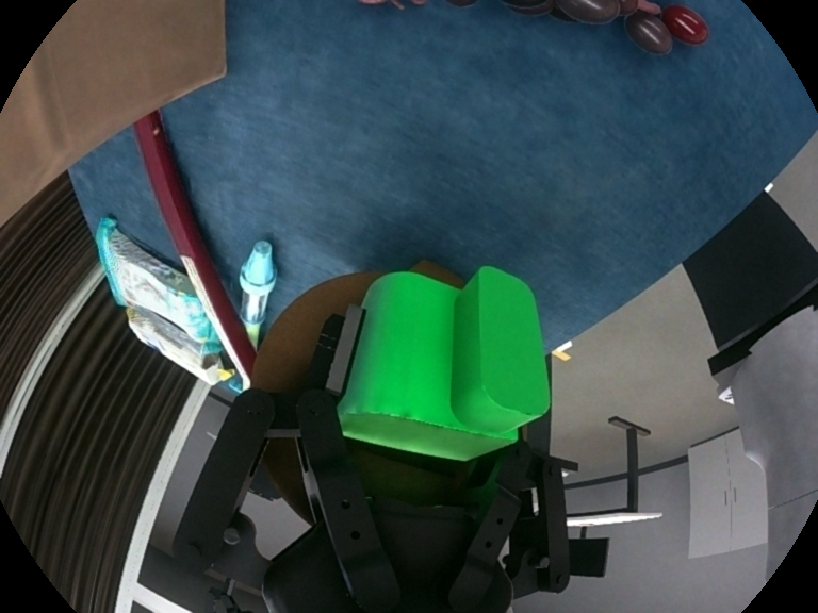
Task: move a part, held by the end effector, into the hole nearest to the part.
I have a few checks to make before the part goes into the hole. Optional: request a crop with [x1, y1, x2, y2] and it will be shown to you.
[180, 220, 500, 540]
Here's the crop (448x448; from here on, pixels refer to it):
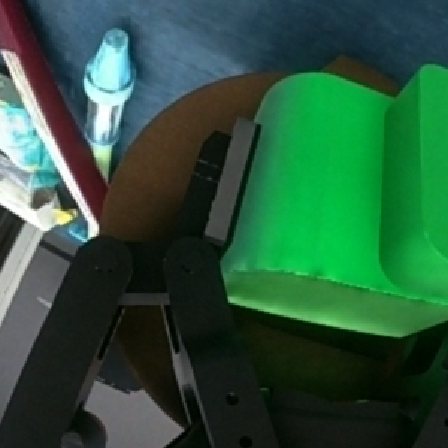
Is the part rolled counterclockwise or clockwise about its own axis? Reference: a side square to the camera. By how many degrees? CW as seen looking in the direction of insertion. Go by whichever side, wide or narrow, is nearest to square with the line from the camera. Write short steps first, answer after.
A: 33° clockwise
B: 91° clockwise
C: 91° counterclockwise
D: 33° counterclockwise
Across its leading end, its midline runs from x=229, y=203 to x=403, y=252
Square to the camera, that would run from x=255, y=165 to x=388, y=294
So it's rolled about 33° counterclockwise
Final answer: D
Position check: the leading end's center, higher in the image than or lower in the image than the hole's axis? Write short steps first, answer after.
Leading end at x=321, y=230, hole at x=326, y=251
Gap along the axis ≈ 7.4 mm
Pushed straight in, it lands at x=312, y=237
Its miss has a component of 12.5 px toward the top of the picture
Scale that way ≈ 2.78 px/mm
Offset = 12.5 / 2.78 = 4.5 mm
Final answer: higher
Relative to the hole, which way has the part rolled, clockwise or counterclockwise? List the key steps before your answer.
Across its leading end, its midline runs from x=229, y=203 to x=403, y=252
Matched to the hole, that would run from x=232, y=195 to x=402, y=260
So it's rolled about 5° counterclockwise
Final answer: counterclockwise
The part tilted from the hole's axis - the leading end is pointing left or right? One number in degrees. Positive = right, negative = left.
2
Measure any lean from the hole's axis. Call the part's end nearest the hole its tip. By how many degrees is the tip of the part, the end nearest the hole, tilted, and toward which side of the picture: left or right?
2° to the right
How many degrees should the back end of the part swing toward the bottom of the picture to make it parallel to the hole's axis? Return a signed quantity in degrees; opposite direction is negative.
5
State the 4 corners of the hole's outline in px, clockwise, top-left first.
x=269, y=141, x=412, y=206, x=386, y=362, x=209, y=305
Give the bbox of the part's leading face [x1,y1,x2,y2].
[206, 128, 404, 338]
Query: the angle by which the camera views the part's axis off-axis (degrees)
32°
